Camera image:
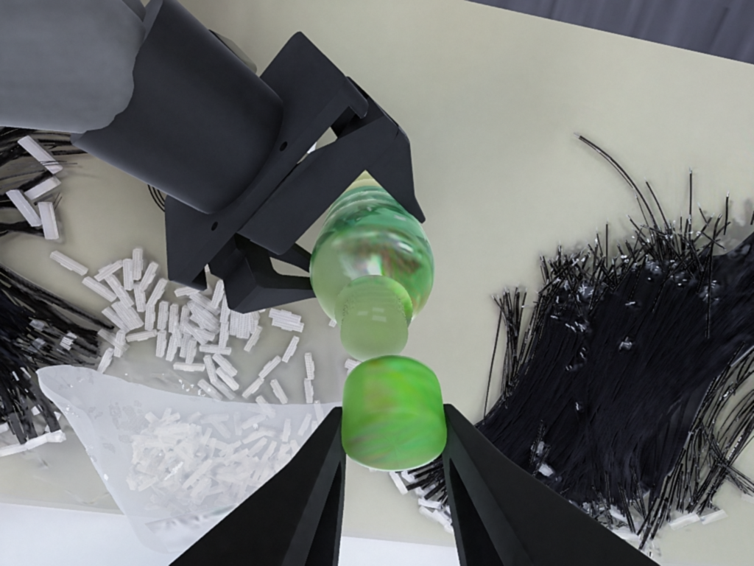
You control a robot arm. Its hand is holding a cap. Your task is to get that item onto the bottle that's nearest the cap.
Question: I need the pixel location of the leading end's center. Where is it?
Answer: [391, 388]
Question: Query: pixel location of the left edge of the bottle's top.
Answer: [339, 336]
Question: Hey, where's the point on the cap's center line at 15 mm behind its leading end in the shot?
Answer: [393, 431]
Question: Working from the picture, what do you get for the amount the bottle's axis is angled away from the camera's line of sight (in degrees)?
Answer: 32 deg
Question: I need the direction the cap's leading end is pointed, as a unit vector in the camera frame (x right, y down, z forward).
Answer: [-0.01, -0.57, 0.82]
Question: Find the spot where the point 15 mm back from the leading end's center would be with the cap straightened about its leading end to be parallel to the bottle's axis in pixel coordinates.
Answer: [393, 424]
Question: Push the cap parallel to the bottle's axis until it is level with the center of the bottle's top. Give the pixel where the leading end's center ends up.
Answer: [388, 352]
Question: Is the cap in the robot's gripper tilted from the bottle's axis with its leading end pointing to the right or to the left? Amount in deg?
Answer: Right, 1 deg
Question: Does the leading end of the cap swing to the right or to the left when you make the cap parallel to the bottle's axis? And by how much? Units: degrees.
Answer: Left, 1 deg
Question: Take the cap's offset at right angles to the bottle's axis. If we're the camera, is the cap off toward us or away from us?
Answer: away from us
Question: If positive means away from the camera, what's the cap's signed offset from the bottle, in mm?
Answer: +7.3 mm
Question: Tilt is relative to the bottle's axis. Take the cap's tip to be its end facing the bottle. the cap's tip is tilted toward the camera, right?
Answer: yes
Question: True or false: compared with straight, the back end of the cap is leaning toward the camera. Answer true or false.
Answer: false
